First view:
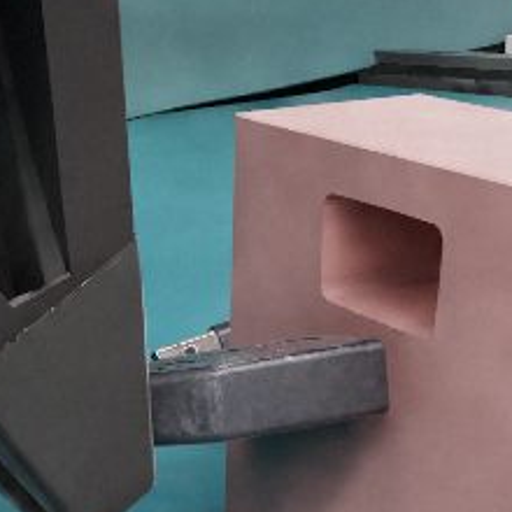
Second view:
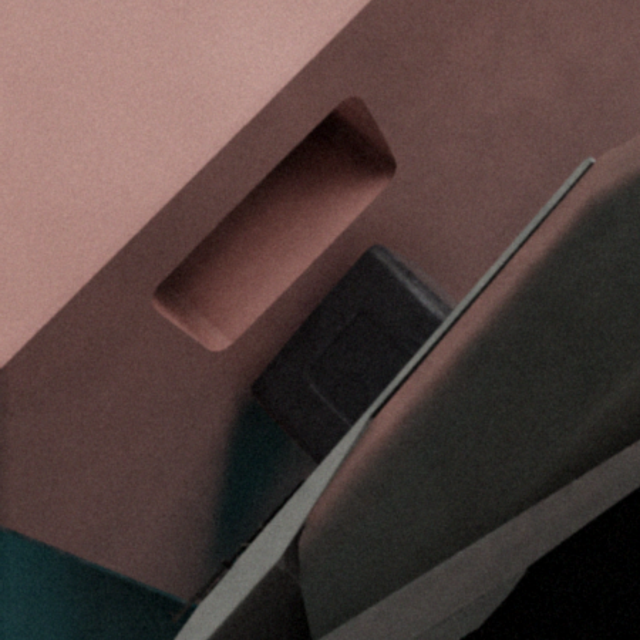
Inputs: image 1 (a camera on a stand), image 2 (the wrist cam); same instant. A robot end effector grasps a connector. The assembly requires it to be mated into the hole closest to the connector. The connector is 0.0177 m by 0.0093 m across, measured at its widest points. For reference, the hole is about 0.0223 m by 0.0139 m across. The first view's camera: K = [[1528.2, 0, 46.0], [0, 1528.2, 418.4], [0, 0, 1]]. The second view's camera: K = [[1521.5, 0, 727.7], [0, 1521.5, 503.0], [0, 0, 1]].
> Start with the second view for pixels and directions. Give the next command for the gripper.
Tilt the connector's rear end 3° up in the image, pivoting on its leading end. Twist it 14° clockwise, as seen from its rear end. Shift the connector 3 mm up in the image and 14 mm towards the camera. Then push it straight in.
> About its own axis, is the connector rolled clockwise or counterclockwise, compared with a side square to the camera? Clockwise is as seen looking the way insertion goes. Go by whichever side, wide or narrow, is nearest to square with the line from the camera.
counterclockwise
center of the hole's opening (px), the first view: (377, 264)
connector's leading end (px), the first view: (349, 372)
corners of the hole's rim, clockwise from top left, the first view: (324, 189), (444, 225), (434, 344), (319, 297)
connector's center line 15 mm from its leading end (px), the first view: (243, 389)
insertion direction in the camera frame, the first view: [0.89, -0.17, 0.42]
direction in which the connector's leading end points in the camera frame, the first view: [0.92, -0.15, 0.36]
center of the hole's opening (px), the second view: (282, 229)
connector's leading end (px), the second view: (331, 322)
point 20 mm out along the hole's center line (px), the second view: (462, 387)
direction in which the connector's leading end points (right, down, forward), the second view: [-0.70, -0.68, 0.21]
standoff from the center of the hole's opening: 1 mm
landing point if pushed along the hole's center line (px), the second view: (320, 312)
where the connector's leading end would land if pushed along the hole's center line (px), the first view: (359, 370)
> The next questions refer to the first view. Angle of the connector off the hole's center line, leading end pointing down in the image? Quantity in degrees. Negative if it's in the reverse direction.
1
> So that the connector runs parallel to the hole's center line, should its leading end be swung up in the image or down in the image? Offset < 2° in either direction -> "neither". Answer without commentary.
neither
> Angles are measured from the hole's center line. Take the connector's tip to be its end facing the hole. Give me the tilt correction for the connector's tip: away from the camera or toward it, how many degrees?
Away from the camera, 3°
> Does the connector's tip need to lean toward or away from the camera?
It needs to lean away from the camera.
